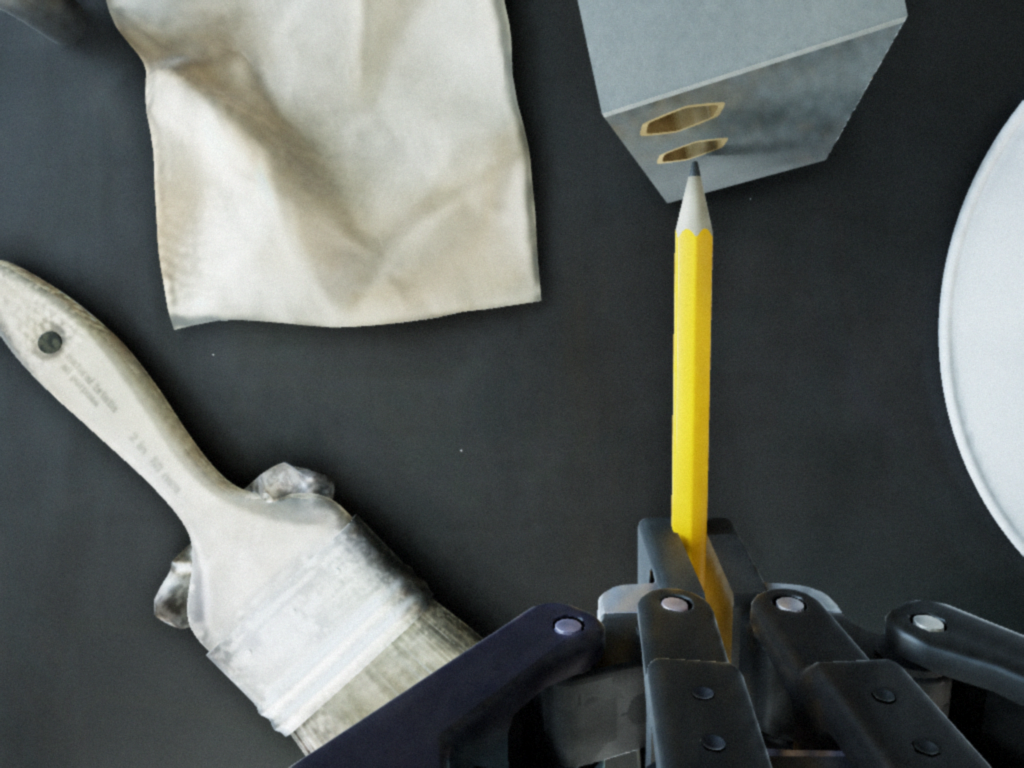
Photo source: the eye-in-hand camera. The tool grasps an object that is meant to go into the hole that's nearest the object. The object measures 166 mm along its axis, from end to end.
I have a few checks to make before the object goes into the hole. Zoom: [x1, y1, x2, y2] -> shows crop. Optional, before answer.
[580, 120, 760, 300]
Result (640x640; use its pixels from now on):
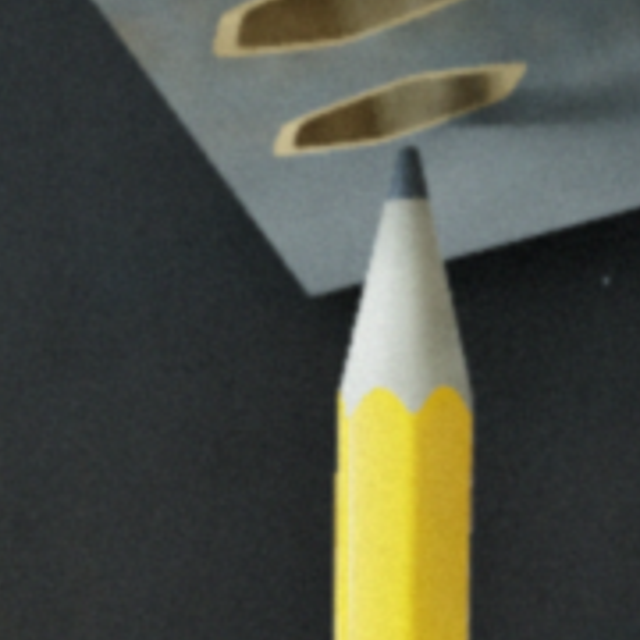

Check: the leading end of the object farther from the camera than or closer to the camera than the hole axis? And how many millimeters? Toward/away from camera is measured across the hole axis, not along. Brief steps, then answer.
Leading end at (408, 146), hole at (397, 110)
Gap along the axis ≈ 2.1 mm
Pushed straight in, it lands at (400, 109)
Its miss has a component of 0.2 px closer to the camera
Scale that way ≈ 3.78 px/mm
Offset = 0.2 / 3.78 = 0.1 mm
=> Closer, 0.1 mm

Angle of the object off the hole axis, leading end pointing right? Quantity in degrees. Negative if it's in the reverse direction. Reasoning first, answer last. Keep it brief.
Leading end at (408, 146)
20 mm back along its center line: (402, 507)
If it were straight, that would be at (481, 495)
The difference has a component of 80.0 px left
At about 18.29 px/mm, that's 80.0 / 18.29 = 4.4 mm
Its rear end leans asin(4.4 / 20) = 13° that way, so its leading end points right
=> 13
